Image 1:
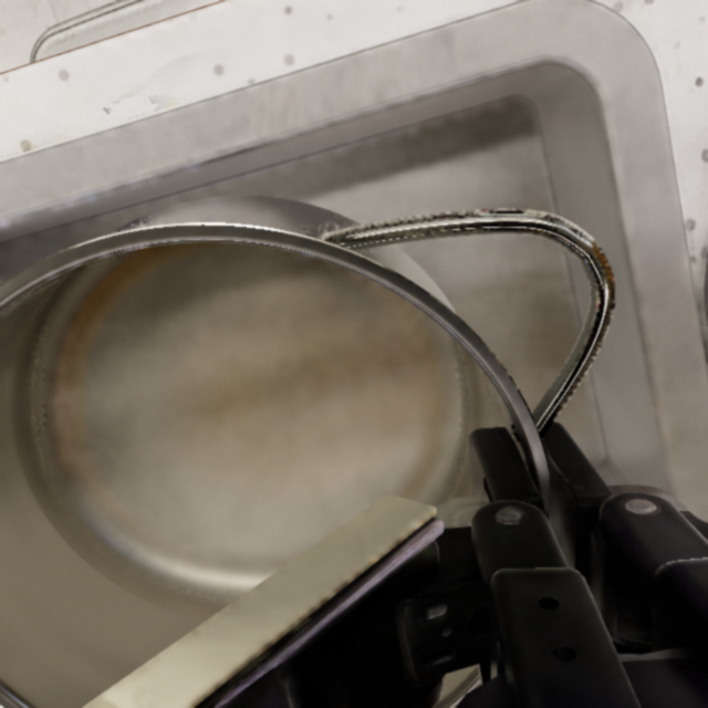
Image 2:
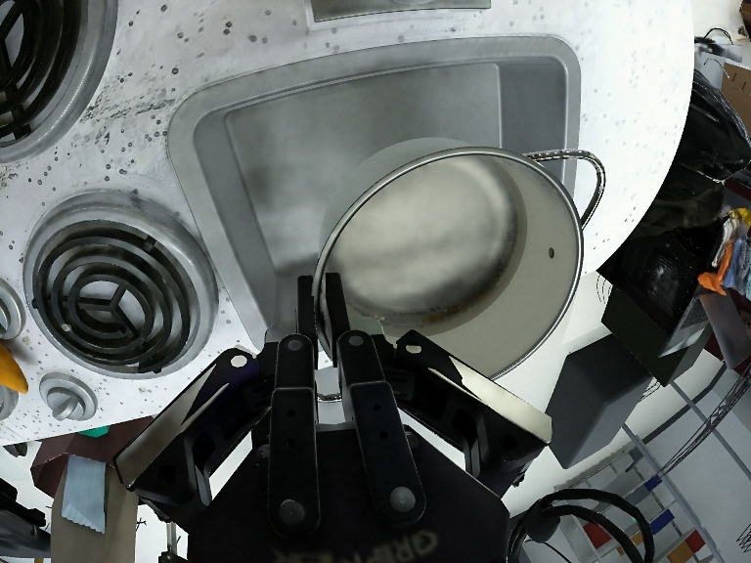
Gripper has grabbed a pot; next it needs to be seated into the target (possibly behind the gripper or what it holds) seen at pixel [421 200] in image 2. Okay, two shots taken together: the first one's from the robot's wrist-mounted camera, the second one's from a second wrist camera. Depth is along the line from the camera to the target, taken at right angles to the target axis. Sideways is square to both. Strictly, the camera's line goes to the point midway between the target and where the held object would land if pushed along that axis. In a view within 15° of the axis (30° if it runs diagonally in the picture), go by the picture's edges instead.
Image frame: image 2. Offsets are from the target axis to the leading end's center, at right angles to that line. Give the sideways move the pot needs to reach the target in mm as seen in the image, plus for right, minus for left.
+14.5 mm
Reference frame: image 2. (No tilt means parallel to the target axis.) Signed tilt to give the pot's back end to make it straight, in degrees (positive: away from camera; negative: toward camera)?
+7°
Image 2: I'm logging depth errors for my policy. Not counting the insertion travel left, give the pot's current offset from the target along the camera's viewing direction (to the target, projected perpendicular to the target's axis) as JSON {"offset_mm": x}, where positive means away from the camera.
{"offset_mm": 7.2}
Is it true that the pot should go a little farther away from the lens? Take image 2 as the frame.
No
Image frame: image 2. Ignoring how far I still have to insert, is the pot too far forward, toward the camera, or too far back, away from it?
It's too far back.
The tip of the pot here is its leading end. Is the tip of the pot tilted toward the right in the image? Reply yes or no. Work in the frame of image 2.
yes
